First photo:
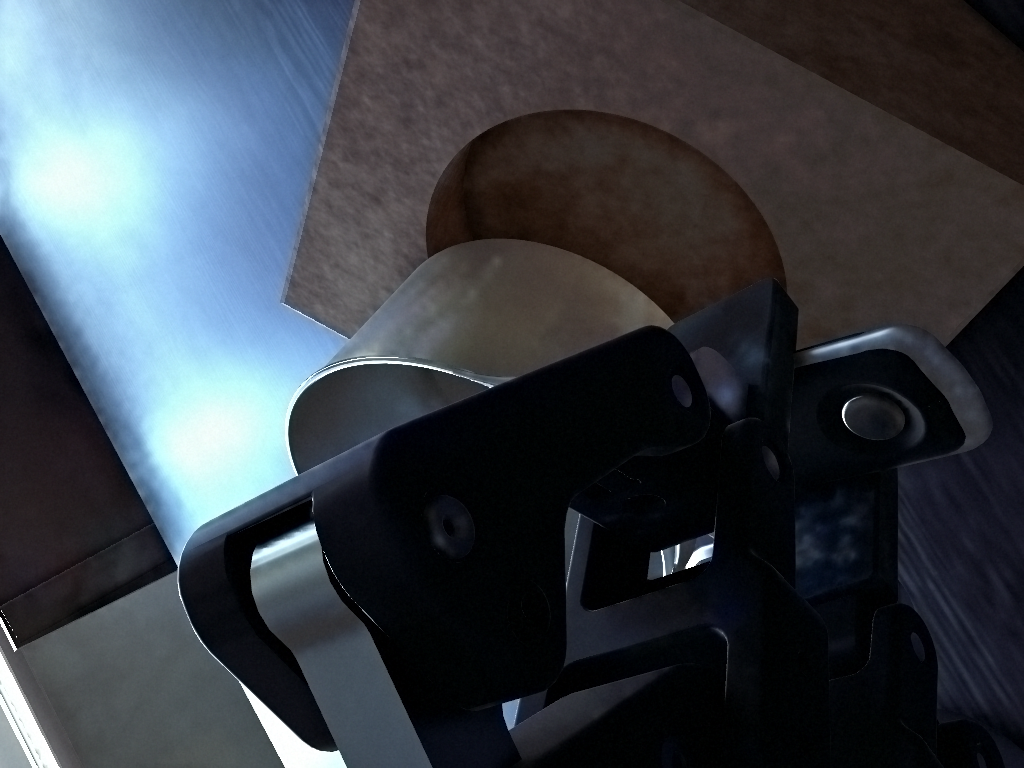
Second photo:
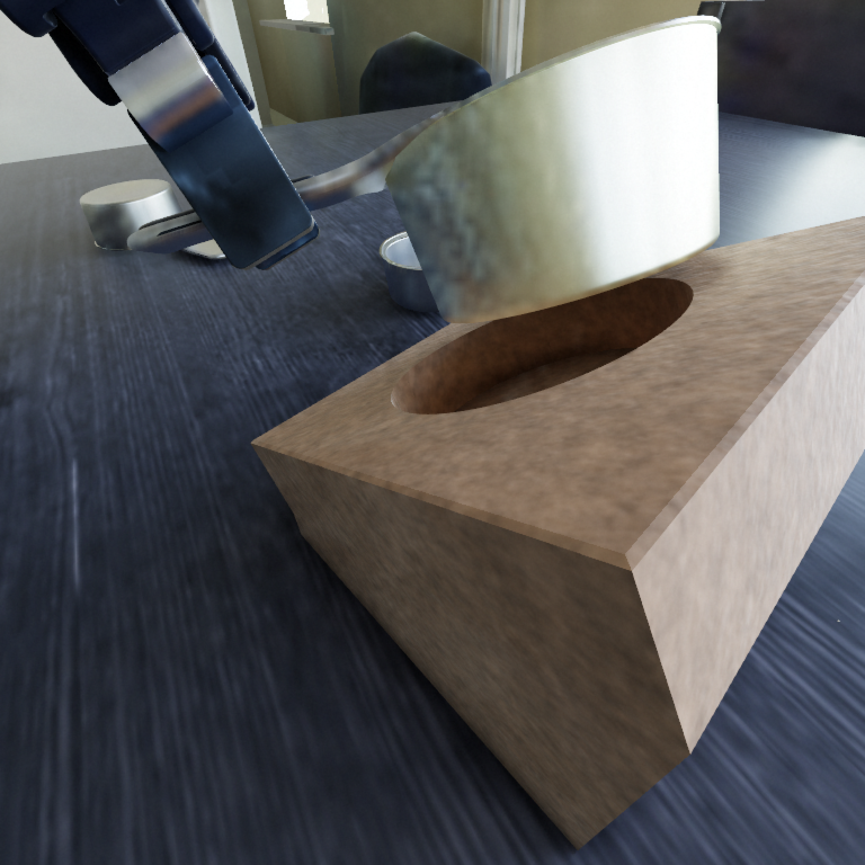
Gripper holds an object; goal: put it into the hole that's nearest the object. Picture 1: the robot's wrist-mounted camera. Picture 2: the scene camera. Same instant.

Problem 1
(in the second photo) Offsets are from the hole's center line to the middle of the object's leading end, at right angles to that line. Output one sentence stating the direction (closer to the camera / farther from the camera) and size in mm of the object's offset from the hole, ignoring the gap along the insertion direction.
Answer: The object is 18.2 mm farther from the camera.
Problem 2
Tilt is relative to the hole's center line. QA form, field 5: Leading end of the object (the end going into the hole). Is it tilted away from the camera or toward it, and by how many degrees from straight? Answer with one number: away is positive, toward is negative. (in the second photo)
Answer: -3°
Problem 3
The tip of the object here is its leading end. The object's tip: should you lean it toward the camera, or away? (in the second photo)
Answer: away
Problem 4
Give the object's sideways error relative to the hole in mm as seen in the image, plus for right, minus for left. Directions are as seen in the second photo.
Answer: +15.9 mm
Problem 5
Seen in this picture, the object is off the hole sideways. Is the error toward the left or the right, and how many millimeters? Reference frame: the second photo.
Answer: Toward the right, 15.9 mm
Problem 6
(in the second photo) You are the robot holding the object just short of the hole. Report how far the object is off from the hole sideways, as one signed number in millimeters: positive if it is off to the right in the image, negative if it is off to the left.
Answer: +15.9 mm
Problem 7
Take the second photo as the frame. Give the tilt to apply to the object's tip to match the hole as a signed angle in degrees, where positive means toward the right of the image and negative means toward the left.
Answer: +4°
